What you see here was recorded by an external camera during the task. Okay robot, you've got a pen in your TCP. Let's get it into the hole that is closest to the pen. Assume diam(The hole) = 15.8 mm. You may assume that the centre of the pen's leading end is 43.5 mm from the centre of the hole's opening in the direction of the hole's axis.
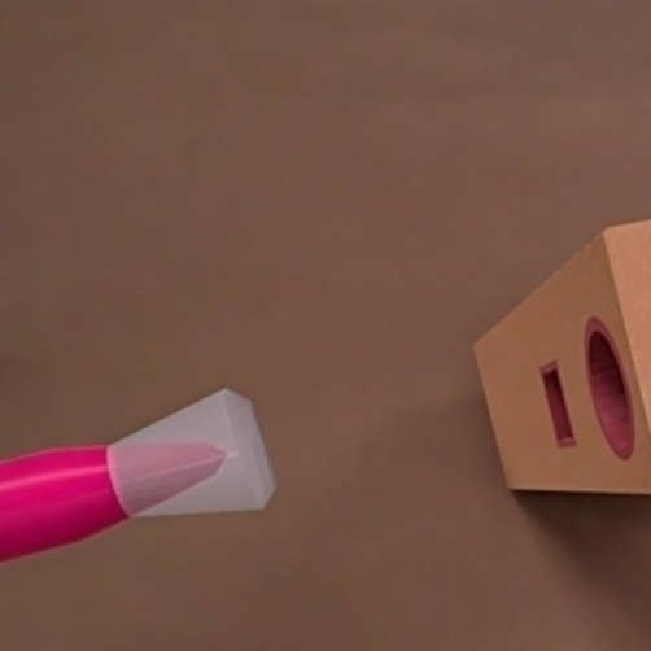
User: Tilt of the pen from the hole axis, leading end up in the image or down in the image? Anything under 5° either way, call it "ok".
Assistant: ok
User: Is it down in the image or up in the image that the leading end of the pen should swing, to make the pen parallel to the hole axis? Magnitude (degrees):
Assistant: Down, 2°
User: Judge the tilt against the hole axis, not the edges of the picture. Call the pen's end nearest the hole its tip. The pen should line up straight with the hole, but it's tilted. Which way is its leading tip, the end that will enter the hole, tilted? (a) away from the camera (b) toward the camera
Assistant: b
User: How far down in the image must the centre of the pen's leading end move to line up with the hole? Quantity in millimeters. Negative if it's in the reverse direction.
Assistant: 2.9
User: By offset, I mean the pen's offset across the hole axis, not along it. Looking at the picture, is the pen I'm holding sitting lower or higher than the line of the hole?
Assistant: higher
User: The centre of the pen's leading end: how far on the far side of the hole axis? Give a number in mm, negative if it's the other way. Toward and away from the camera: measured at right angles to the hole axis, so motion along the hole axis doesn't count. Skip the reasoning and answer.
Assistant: -0.9
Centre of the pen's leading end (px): [262, 444]
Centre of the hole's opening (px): [608, 389]
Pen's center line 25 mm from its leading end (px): [38, 503]
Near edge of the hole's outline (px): [624, 386]
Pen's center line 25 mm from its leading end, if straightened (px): [33, 496]
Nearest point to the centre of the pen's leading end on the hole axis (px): [268, 467]
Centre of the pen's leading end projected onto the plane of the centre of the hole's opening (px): [605, 367]
